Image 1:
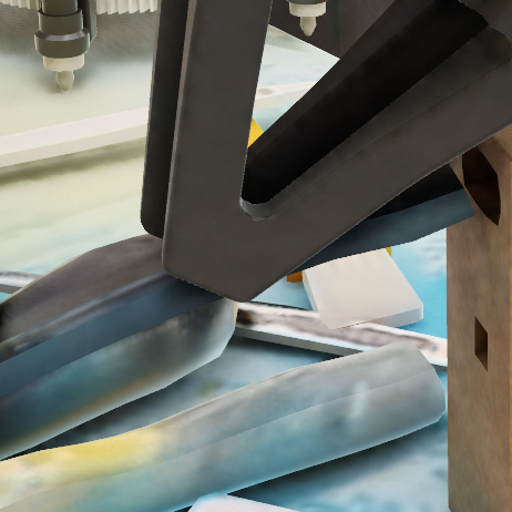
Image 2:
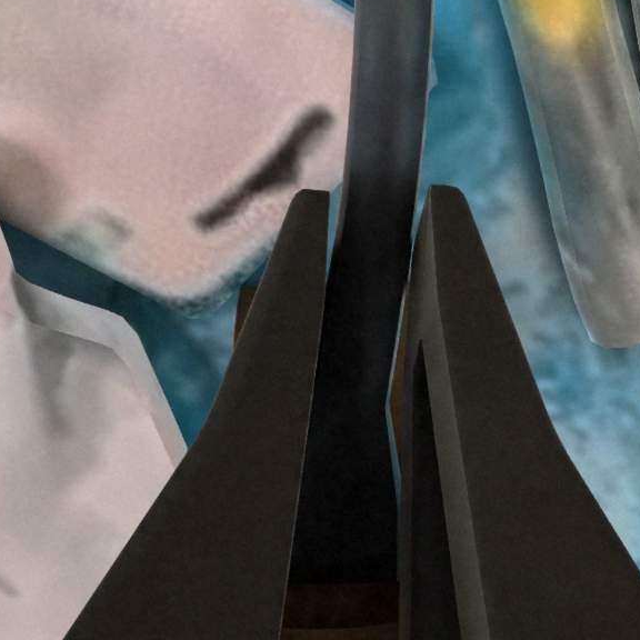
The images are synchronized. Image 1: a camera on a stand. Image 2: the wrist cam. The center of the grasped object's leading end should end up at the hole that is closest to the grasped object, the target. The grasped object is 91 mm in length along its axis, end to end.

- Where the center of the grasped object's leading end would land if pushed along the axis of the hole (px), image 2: (331, 595)
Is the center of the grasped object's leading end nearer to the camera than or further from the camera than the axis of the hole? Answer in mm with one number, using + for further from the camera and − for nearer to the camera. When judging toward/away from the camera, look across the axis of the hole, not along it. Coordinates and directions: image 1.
-0.4
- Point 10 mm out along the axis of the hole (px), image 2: (333, 533)
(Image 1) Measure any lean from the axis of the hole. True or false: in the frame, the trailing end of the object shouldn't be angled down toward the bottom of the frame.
True
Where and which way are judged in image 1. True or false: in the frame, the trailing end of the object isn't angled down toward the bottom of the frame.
False
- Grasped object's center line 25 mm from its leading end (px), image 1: (311, 247)
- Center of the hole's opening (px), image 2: (335, 595)
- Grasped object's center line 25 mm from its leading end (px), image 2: (344, 367)
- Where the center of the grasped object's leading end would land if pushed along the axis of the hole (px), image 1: (481, 181)
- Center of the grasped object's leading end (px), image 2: (330, 574)
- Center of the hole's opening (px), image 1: (480, 180)
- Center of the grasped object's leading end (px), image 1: (460, 184)
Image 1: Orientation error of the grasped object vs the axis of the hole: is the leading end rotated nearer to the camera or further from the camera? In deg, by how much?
13 degrees nearer
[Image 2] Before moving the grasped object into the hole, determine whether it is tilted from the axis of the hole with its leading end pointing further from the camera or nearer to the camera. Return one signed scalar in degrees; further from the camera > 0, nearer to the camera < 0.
-20
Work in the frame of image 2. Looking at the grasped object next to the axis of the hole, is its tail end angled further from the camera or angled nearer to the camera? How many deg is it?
20 degrees further
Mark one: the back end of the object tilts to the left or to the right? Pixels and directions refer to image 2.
right
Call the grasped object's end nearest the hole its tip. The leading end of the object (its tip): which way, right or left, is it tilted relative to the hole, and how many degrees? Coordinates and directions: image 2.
Left, 5°
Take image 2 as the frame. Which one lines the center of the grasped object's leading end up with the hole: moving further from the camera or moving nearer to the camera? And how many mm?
0.1 mm nearer
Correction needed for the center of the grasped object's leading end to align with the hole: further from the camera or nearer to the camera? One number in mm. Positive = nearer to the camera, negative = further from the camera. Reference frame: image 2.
+0.1
